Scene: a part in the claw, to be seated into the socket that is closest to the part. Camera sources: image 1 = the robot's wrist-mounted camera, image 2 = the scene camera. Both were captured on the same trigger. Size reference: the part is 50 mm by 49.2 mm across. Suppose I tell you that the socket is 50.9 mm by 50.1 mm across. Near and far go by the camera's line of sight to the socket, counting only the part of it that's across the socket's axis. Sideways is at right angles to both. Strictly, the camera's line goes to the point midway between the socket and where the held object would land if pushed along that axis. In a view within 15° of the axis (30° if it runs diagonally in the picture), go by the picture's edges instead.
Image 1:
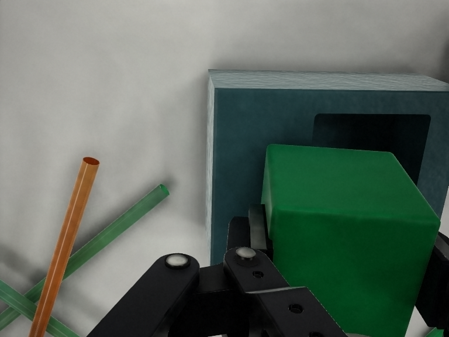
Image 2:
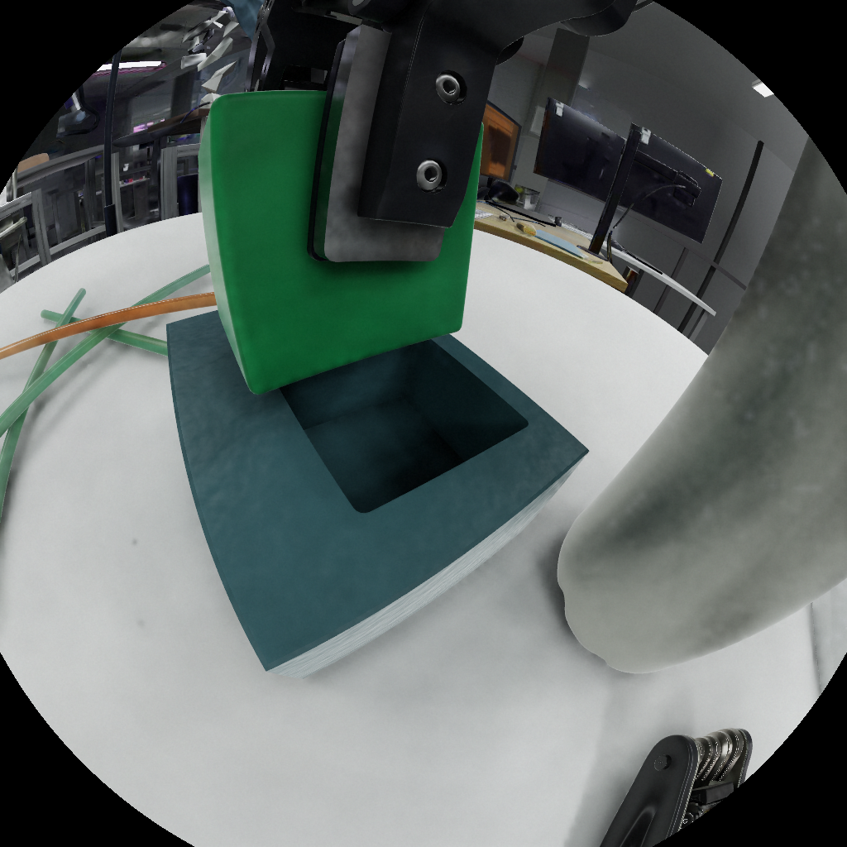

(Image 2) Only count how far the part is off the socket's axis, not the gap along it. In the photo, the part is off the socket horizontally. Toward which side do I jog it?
The right side
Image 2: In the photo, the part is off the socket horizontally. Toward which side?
The left side
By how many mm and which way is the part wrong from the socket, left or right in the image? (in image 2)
20 mm left
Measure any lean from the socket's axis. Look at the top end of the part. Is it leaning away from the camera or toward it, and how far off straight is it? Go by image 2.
Away from the camera, 4.5 degrees
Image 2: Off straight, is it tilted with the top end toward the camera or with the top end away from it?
Top away
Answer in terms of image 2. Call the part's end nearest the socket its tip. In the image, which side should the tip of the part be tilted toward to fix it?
Left
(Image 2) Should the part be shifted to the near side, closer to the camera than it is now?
Yes
